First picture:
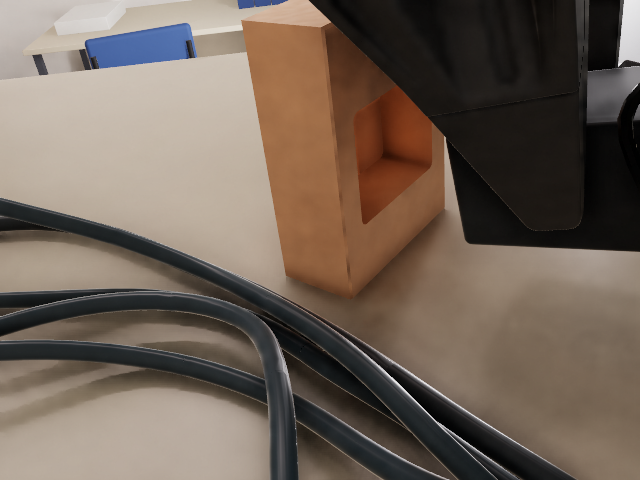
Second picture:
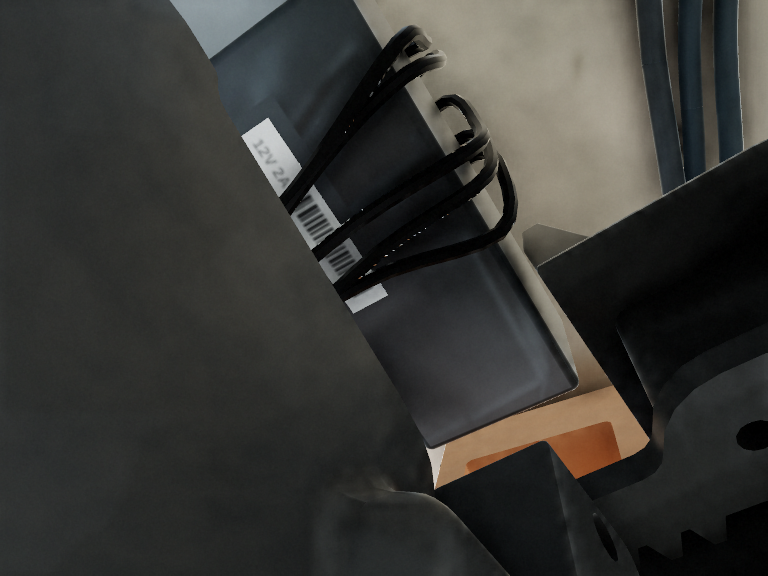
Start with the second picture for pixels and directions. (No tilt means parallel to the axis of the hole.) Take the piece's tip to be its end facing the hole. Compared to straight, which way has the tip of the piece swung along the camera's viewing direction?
Away from the camera
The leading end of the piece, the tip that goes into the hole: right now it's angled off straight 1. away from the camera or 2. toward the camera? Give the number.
1
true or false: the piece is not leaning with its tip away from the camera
false
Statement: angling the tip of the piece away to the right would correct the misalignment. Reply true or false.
false
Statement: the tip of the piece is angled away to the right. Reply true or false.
true
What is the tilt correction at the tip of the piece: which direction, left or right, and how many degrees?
Left, 8.4°
